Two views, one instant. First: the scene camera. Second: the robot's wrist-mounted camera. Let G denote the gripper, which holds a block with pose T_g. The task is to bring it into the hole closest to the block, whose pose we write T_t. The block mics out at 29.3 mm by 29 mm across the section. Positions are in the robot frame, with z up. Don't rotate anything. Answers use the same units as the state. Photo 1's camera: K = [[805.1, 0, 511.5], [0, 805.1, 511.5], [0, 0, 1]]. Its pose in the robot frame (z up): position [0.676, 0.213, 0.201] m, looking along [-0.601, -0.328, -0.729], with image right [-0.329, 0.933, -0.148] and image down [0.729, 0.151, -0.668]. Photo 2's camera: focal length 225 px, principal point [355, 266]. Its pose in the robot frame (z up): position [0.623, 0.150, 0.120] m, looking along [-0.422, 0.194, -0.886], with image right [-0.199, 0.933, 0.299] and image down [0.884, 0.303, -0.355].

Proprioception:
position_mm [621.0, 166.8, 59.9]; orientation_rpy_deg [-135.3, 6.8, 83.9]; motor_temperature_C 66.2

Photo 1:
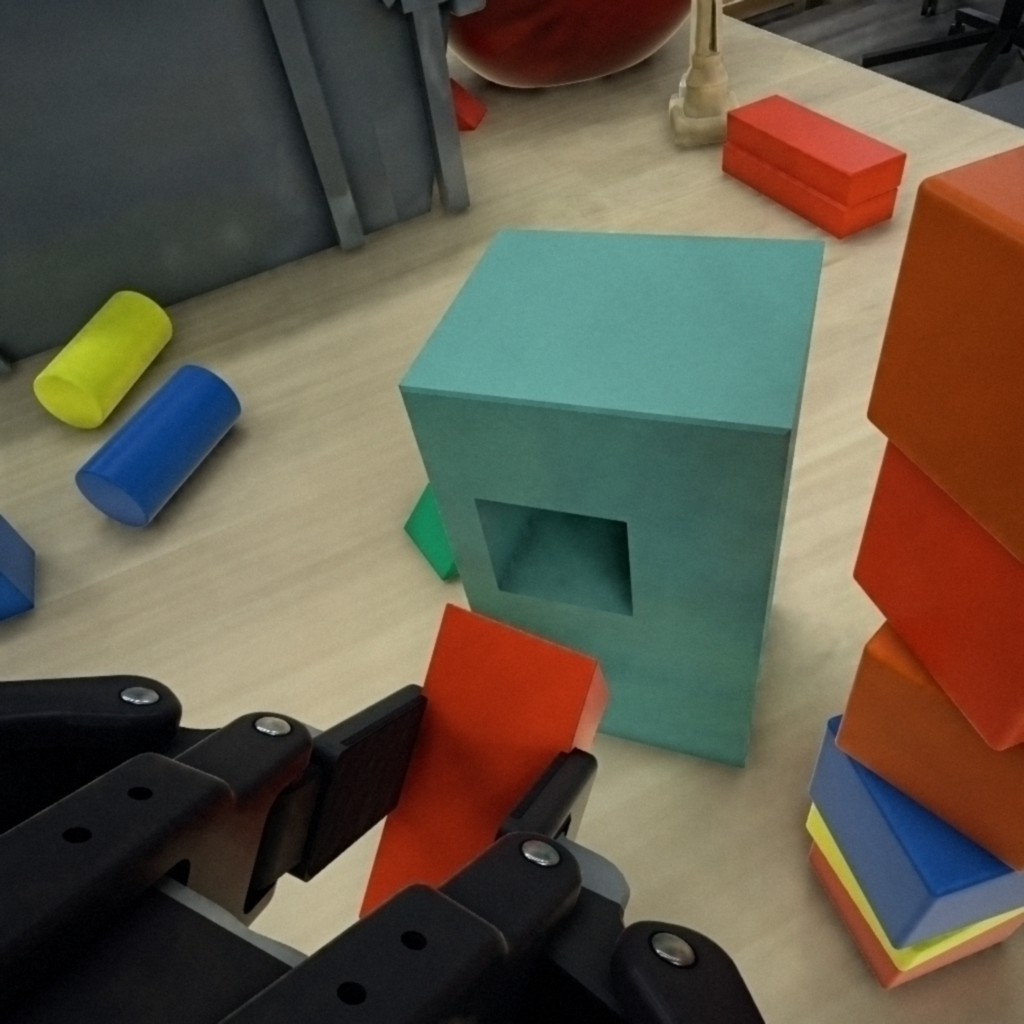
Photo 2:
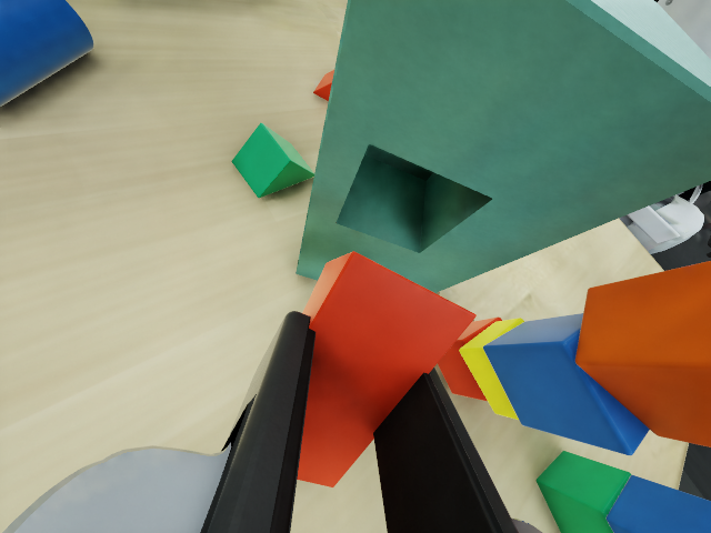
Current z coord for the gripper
59.9
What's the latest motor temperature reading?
66.2 C
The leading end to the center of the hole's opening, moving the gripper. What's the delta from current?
[-19.5, -0.9, 3.8]
